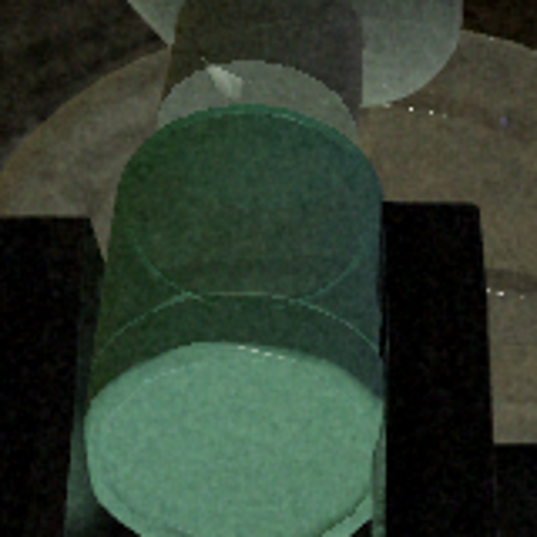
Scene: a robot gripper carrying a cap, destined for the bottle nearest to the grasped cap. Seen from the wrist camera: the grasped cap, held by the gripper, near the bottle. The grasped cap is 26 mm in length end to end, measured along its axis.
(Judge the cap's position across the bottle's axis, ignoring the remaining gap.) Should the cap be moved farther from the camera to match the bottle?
No
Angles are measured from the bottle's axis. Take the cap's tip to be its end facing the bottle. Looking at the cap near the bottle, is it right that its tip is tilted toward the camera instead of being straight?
No
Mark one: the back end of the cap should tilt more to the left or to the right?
left
